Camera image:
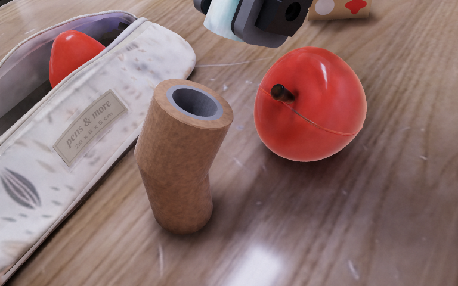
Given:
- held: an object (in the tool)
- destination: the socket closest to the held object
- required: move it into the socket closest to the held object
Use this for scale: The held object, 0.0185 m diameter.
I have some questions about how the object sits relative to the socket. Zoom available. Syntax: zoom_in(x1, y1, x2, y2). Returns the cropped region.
zoom_in(130, 0, 340, 210)
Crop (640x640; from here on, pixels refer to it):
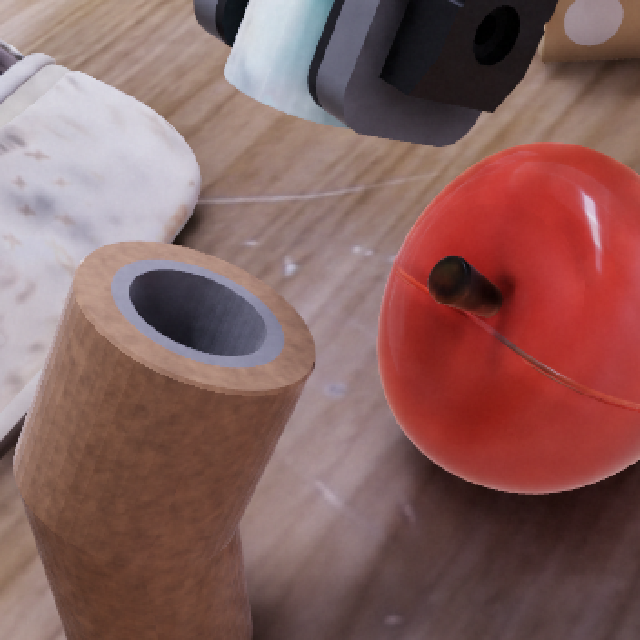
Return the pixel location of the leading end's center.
[297, 96]
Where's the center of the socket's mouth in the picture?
[199, 311]
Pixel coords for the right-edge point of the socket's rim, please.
[266, 339]
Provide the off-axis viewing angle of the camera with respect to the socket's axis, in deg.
60.8
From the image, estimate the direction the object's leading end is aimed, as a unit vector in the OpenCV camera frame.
[-0.32, 0.83, 0.46]
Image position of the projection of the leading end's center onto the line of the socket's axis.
[289, 90]
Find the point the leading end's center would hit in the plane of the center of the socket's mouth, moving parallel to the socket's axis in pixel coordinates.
[206, 318]
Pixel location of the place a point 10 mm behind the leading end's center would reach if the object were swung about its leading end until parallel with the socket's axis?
[329, 18]
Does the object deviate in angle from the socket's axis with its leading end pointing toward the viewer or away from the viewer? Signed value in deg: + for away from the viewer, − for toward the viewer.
-5.4
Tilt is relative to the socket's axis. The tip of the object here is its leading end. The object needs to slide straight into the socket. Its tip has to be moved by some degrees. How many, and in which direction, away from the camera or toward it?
5.4 degrees, away from the camera.
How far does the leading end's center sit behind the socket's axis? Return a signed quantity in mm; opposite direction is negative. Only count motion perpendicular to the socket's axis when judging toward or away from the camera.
-0.9
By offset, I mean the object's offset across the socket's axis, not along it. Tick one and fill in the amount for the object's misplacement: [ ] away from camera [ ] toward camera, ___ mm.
Toward camera, 0.9 mm
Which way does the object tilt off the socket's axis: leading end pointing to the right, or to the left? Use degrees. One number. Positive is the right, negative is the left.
3.9
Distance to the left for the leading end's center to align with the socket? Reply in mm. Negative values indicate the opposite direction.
1.2
